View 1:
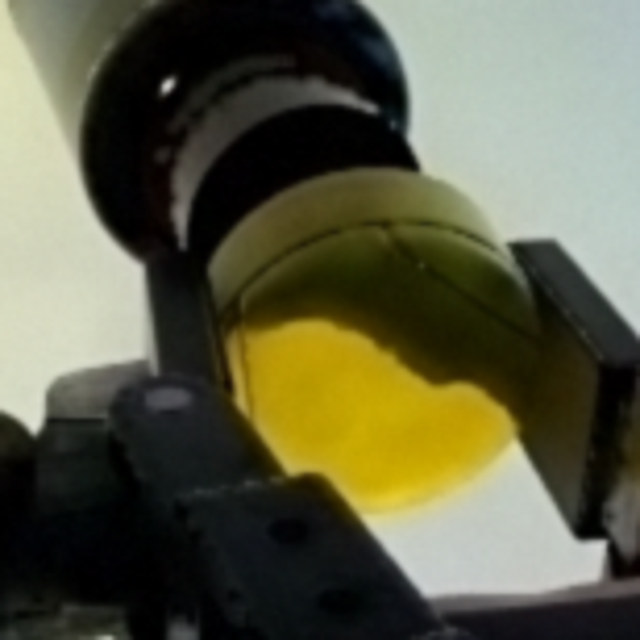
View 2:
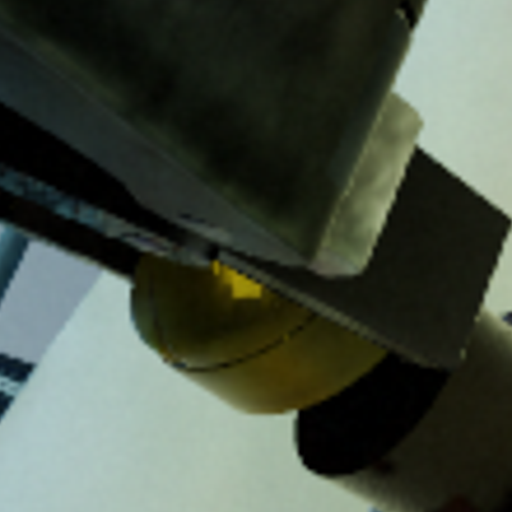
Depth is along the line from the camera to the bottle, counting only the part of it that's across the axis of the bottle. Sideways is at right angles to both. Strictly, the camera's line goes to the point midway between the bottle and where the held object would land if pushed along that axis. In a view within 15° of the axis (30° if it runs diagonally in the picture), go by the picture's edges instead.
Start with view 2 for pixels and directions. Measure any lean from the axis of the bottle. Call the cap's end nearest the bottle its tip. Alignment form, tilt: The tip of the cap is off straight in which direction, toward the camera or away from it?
The tip is off straight by 8° away from the camera.
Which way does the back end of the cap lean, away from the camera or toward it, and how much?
Toward the camera, 8 degrees.
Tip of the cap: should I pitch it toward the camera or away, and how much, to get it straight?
Toward, 8°
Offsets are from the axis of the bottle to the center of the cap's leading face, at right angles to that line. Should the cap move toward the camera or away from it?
toward
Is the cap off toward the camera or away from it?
away
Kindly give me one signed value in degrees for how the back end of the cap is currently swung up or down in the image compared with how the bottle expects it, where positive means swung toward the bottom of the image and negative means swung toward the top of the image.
-7°
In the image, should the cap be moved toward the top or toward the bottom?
Bottom
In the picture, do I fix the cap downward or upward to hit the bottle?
Fix it downward in the picture.
